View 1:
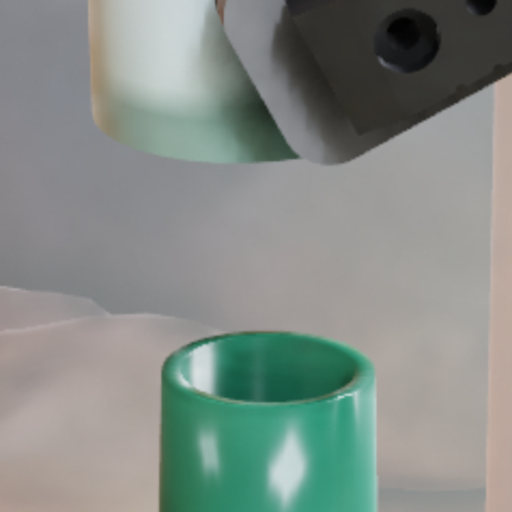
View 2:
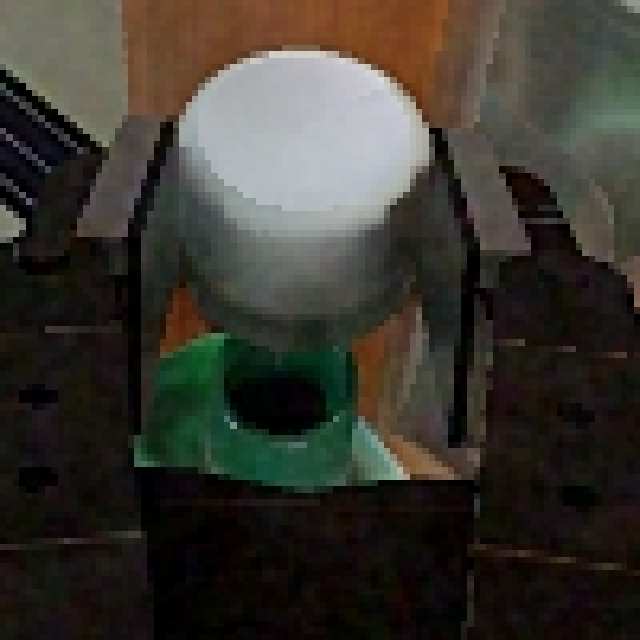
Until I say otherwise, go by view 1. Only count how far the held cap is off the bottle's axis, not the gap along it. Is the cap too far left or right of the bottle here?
left
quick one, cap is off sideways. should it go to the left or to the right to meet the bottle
to the right
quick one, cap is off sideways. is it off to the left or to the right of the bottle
to the left
